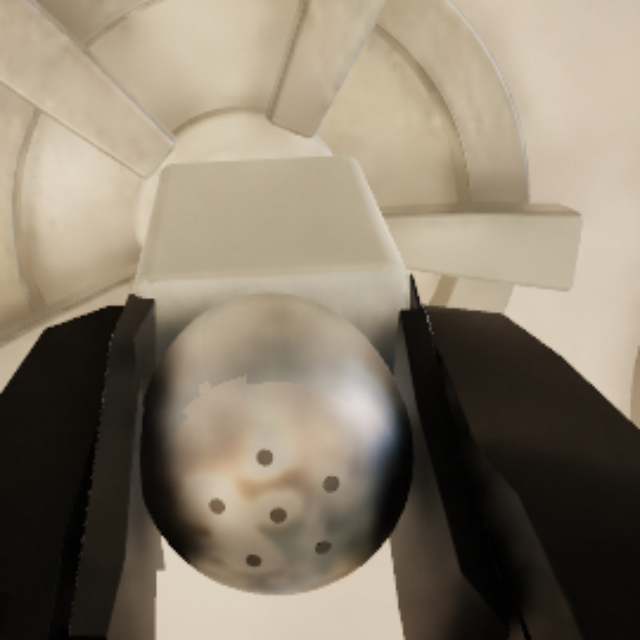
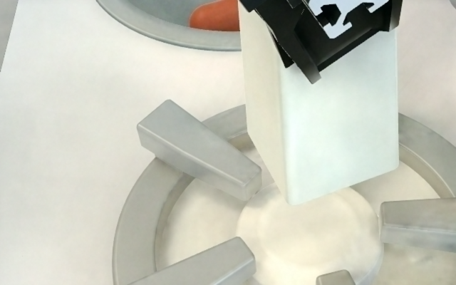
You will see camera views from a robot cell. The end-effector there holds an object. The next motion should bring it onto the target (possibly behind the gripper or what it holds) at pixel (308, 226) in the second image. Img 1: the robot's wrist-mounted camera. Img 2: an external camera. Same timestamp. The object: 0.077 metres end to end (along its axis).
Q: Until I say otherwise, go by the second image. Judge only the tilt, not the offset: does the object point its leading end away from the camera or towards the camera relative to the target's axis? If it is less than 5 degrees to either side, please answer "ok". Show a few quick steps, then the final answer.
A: If it were straight, the object would be seen about 40° from end-on
It's seen about 43° from end-on
Its rear end leans 43 - 40 = 3° away from the camera, so its leading end points towards the camera
Final answer: ok
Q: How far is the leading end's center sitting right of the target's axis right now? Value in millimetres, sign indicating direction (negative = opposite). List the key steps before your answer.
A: Leading end at [320, 148], target at [308, 226]
Gap along the axis ≈ 38.6 mm
Pushed straight on, it lands at [318, 224]
Its miss has a component of 9.9 px right
Scale that way ≈ 3.09 px/mm
Offset = 9.9 / 3.09 = 3.2 mm
Final answer: 3.2
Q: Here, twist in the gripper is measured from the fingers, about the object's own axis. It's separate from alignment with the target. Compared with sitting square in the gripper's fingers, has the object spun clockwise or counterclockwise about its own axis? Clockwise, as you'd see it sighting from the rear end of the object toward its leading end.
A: counterclockwise
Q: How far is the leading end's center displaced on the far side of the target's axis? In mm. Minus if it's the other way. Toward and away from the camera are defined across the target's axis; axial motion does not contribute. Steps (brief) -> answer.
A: The second image: leading end at [320, 148], target at [308, 226]
The first image: leading end at [262, 254], target at [244, 223]
Let g be the gap along the axis, d the offset away from the second image's camera, and s the offset to the right in the second image
s ≈ 3.2 mm
In the second image it looks 22.4 mm out along the axis: 0.56 g + 0.83 d - 0.01 s = 22.4
In the first image it looks 6.0 mm out along the axis: 0.23 g - 0.62 d - 0.75 s = 6.0
Solving: g = 38.8 mm, d = 0.8 mm
Final answer: 0.8
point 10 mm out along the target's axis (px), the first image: [247, 234]
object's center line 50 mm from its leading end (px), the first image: [273, 380]
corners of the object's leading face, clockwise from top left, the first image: [158, 163], [358, 153], [362, 341], [172, 349]
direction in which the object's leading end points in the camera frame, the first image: [0.02, -0.22, 0.97]
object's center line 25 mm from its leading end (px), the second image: [317, 82]
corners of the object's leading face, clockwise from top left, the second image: [245, 129], [347, 94], [402, 168], [289, 209]
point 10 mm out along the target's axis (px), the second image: [308, 208]
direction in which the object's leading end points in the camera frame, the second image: [0.12, 0.69, 0.71]
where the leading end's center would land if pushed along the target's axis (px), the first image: [246, 209]
